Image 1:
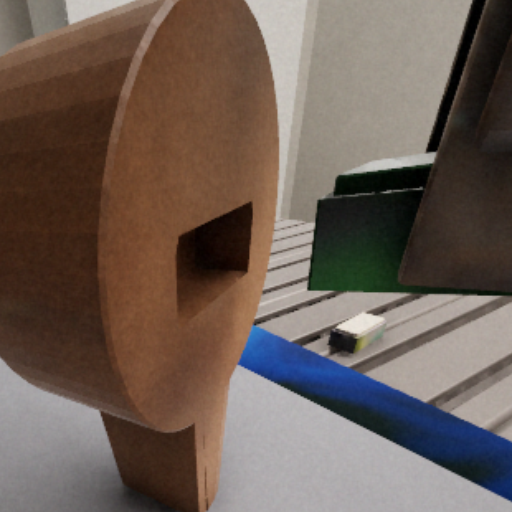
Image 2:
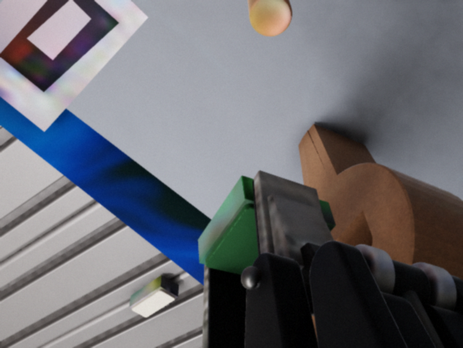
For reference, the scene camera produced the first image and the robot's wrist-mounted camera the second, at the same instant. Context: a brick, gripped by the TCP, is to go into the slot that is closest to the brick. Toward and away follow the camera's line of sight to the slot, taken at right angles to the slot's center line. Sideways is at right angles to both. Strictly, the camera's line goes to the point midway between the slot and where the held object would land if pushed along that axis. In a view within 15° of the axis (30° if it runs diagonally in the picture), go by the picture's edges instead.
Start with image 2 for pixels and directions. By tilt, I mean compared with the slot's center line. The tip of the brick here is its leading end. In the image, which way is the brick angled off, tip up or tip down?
Tip up
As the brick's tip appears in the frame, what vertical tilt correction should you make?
Tip tilted down
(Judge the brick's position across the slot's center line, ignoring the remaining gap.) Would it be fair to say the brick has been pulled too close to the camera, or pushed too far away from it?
pulled
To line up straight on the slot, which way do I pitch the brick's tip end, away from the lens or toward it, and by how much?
Toward the lens, 4°
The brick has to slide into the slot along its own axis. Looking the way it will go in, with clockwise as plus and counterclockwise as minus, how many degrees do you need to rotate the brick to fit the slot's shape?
-2°
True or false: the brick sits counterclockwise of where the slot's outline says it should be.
False.
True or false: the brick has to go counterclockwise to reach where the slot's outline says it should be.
True.
